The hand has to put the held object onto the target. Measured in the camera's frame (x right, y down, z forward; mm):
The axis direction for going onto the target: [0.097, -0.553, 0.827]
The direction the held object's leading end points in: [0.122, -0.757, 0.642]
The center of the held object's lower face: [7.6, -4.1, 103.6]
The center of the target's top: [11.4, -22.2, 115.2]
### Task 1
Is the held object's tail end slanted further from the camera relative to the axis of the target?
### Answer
yes

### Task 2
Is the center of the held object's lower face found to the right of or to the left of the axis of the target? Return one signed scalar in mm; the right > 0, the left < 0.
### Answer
-1.9

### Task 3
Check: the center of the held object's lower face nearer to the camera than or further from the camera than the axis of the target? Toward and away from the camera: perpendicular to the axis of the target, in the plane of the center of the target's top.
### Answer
further

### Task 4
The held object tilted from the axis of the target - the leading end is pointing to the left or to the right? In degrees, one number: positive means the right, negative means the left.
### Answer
2
